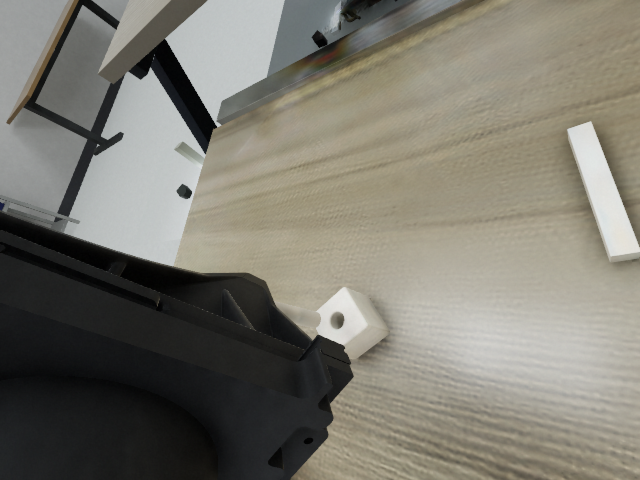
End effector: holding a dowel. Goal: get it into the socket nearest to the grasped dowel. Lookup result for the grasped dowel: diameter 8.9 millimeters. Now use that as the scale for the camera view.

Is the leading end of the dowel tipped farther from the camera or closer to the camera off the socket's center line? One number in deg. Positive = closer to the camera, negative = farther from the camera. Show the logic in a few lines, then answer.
If it were straight, the dowel would be seen about 39° from end-on
It's seen about 47° from end-on
Its back end leans 47 - 39 = 8° farther from the camera, so its leading end points closer to the camera
Final answer: 8
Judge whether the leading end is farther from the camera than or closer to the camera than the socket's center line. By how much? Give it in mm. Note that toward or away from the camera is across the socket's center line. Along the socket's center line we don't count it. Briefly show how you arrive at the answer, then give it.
Leading end at (315, 320), socket at (336, 320)
Gap along the axis ≈ 15.5 mm
Pushed straight in, it lands at (331, 324)
Its miss has a component of 3.6 px farther from the camera
Scale that way ≈ 1.4 px/mm
Offset = 3.6 / 1.4 = 2.6 mm
Final answer: farther, 2.6 mm
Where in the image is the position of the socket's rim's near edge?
(343, 322)
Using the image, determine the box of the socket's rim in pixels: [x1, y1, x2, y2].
[329, 311, 343, 329]
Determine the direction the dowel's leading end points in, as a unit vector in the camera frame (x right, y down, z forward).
[0.70, 0.32, 0.64]
